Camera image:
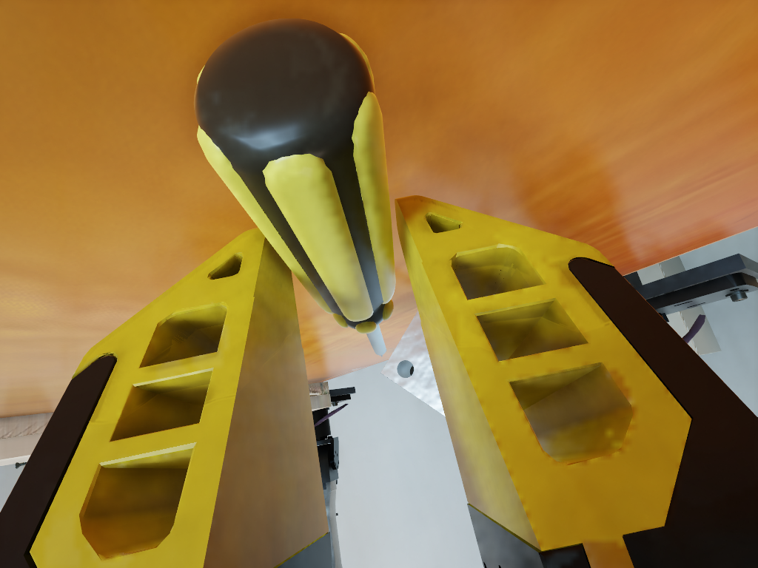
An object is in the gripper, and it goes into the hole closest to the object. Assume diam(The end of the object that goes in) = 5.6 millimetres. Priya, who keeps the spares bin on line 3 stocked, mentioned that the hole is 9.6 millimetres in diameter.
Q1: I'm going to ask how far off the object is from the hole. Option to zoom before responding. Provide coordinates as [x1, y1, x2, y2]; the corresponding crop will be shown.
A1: [350, 310, 450, 410]
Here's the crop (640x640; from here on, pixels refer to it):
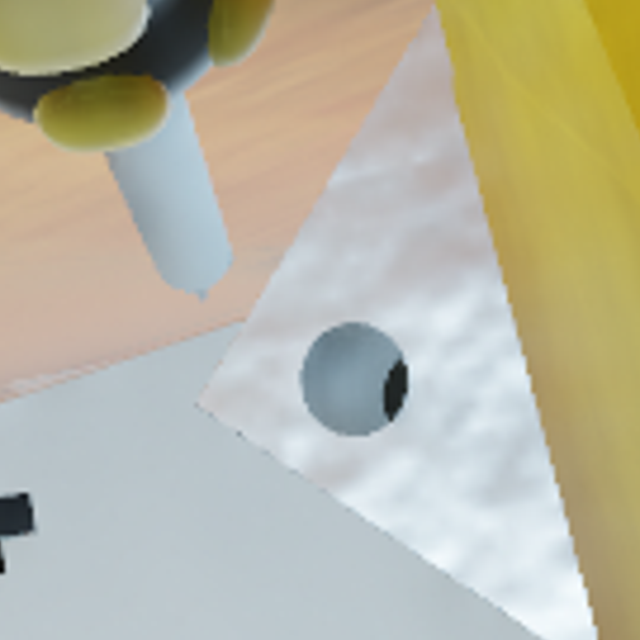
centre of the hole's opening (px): (354, 379)
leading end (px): (204, 286)
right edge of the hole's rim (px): (409, 378)
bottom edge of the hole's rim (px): (355, 437)
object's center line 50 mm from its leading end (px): (144, 129)
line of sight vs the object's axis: 11°
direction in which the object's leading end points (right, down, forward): [0.08, 0.34, 0.94]
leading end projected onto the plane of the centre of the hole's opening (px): (302, 316)
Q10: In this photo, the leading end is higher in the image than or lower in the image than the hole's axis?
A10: higher
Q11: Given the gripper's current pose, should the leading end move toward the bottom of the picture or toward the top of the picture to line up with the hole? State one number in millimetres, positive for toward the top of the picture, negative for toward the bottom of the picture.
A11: -5.4
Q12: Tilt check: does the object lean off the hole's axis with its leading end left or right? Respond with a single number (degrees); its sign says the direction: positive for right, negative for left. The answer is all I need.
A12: -13
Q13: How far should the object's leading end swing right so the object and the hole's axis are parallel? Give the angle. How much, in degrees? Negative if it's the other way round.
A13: 13
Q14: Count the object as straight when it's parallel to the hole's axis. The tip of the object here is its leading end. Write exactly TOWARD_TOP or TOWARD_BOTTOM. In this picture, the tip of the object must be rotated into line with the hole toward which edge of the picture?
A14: TOWARD_TOP
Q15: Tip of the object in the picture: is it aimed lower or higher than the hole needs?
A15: lower
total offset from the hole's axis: 7.0 mm
